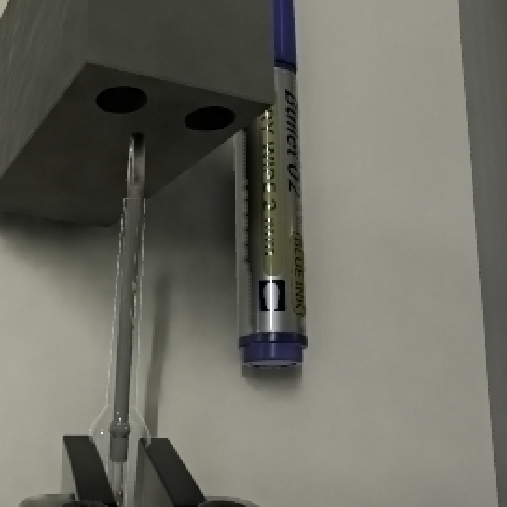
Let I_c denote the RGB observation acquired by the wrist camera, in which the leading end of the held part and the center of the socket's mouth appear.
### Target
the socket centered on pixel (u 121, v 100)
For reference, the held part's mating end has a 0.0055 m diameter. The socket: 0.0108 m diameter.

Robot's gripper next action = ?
Swing the held part's rear end 3° right and 20° towards the camera, pivoting on its leading end. Shift the held part 4 mm left and 7 mm towards the camera. Then push it straight in.
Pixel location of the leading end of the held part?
[138, 133]
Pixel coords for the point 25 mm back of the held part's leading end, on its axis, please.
[131, 250]
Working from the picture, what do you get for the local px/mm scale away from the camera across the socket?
2.5
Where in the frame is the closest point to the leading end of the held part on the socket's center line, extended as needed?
[121, 118]
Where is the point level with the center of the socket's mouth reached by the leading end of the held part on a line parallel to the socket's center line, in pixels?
[138, 115]
